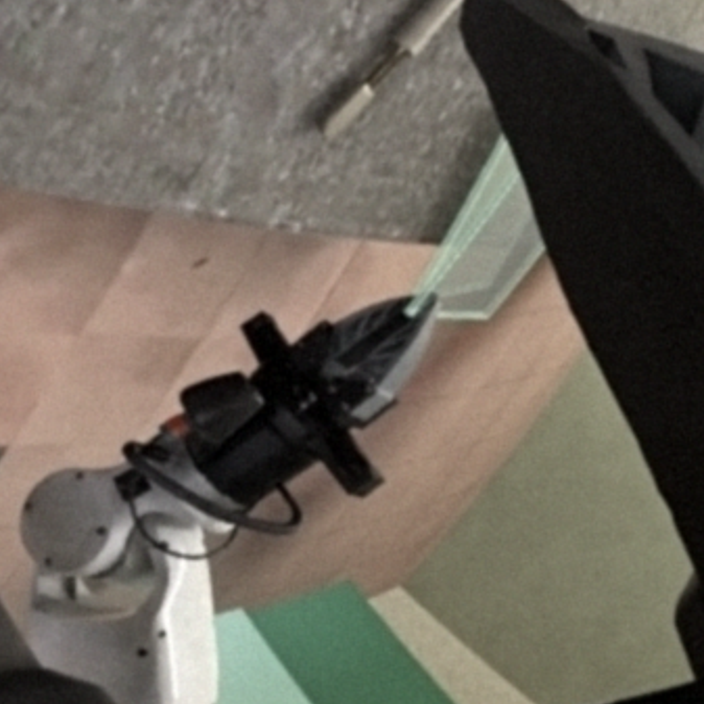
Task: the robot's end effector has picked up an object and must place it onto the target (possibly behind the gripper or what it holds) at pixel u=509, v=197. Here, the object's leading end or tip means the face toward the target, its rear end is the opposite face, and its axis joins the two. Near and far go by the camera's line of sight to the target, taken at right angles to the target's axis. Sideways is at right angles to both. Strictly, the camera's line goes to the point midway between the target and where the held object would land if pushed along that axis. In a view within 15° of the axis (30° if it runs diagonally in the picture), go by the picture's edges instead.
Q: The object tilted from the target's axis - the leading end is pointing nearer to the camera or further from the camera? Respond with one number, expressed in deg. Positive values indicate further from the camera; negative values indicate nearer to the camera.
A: 5

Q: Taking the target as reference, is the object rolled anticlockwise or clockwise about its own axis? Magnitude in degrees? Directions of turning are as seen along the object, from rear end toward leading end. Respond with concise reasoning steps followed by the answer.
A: Across its leading end, its midline runs from (444, 314) to (591, 120)
Matched to the target, that would run from (448, 314) to (588, 119)
So it's rolled about 3° clockwise
=> clockwise, 3°

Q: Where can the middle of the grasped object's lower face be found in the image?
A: (518, 222)

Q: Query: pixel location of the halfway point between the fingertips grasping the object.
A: (435, 304)

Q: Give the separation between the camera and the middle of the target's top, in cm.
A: 63.1 cm

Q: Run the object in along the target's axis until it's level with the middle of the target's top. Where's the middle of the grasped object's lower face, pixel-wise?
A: (497, 209)

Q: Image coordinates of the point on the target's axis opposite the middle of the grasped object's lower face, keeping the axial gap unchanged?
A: (530, 210)
